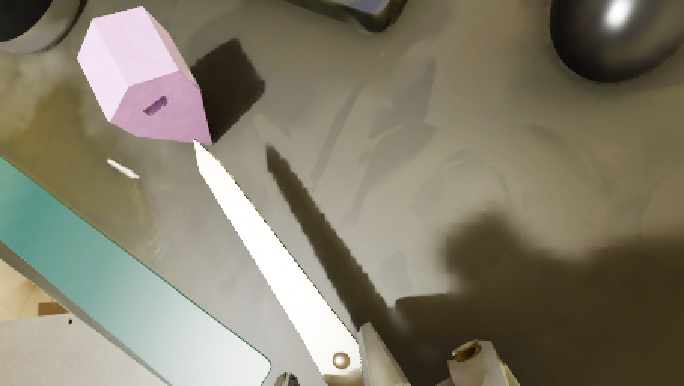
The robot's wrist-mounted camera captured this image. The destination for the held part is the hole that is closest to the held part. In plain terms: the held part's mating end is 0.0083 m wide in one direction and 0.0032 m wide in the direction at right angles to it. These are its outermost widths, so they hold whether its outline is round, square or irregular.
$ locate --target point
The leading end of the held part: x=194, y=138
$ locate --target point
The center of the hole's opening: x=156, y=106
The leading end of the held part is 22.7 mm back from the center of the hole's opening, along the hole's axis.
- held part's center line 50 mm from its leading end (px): x=252, y=239
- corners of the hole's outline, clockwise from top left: x=142, y=111, x=163, y=95, x=170, y=101, x=150, y=116
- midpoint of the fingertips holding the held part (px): x=337, y=374
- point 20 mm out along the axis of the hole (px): x=176, y=142
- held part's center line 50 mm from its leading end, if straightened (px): x=249, y=238
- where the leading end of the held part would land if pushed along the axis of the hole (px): x=171, y=97
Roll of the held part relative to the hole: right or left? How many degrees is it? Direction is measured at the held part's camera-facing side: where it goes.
Hard to tell from this view: probably between 14° left and 18° right. I'd look again from closer, or from another side.
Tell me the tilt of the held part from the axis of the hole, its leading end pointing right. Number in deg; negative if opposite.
-1
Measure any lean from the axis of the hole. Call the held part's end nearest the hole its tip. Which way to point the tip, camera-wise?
Away from the camera.
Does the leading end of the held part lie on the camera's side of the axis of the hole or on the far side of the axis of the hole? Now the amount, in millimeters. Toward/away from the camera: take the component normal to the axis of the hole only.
camera's side, 0.9 mm
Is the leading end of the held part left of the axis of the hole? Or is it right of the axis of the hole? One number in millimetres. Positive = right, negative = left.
7.6
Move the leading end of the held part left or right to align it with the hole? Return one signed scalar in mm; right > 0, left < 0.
-7.6
